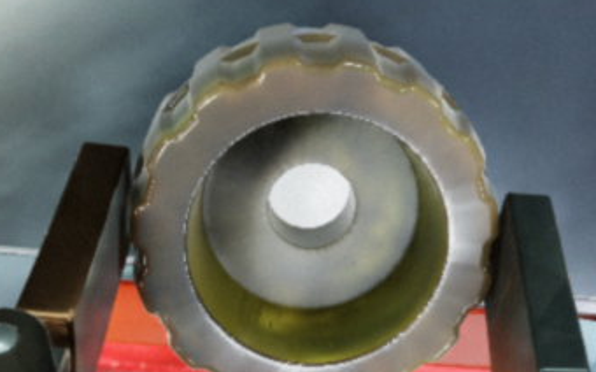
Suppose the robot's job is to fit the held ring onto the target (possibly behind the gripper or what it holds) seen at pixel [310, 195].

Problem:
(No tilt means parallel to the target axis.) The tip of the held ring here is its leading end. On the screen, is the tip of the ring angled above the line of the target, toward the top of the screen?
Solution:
Yes
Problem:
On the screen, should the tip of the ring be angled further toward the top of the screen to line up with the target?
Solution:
No
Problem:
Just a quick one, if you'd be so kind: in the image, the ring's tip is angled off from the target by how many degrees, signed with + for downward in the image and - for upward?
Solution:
-4°
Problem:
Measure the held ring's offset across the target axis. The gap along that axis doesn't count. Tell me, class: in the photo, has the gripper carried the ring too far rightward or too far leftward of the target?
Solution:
It has carried it too far leftward.
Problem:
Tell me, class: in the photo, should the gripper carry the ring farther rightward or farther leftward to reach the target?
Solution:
It should carry it farther rightward.
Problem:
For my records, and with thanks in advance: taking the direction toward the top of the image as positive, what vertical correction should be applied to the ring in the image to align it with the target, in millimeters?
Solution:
-2.4 mm
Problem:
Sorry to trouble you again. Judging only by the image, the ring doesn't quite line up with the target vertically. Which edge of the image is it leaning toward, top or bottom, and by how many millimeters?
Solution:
Top, 2.4 mm
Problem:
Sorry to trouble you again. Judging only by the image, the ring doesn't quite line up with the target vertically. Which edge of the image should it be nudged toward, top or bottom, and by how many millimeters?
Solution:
Bottom, 2.4 mm
